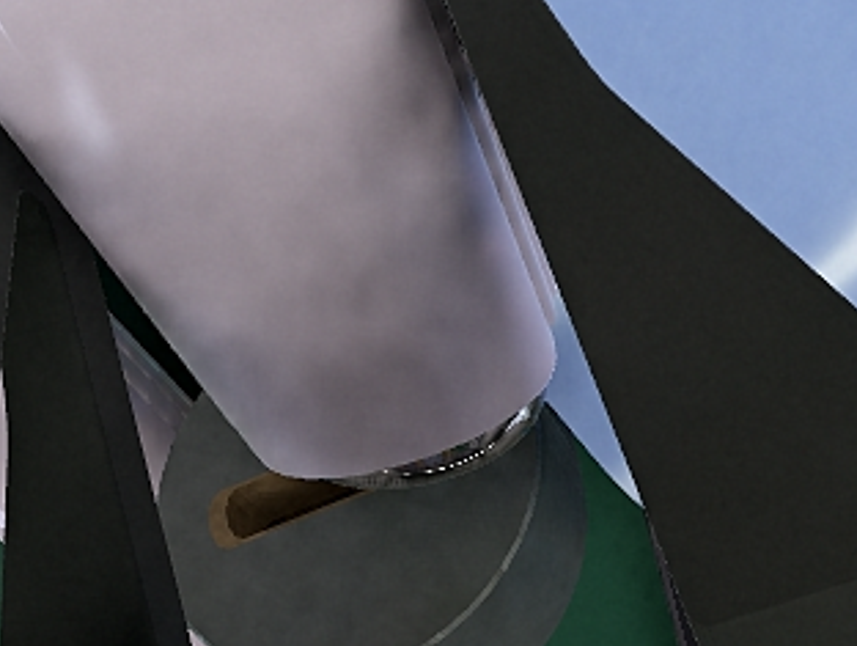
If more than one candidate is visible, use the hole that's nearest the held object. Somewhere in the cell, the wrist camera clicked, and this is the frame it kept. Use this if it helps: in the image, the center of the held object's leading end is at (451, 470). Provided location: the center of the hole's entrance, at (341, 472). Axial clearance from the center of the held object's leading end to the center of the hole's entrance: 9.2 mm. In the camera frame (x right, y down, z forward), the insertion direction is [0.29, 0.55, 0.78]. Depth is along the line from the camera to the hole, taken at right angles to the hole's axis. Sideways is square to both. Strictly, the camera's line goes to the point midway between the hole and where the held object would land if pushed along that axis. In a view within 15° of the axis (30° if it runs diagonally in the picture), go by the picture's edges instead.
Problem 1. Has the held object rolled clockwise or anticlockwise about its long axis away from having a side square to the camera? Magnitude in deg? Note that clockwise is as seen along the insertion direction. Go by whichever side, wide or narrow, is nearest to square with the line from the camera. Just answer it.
14 deg clockwise
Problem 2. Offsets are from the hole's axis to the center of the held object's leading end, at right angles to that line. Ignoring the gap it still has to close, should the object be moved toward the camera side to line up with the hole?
No
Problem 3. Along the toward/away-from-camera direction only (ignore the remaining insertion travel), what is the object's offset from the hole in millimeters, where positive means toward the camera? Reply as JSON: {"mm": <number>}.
{"mm": 16.7}
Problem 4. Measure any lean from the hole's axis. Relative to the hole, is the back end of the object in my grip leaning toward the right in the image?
Yes
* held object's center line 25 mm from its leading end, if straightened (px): (379, 382)
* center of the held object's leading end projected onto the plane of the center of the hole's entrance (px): (474, 498)
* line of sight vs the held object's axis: 29 deg
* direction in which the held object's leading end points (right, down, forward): [0.21, 0.59, 0.78]
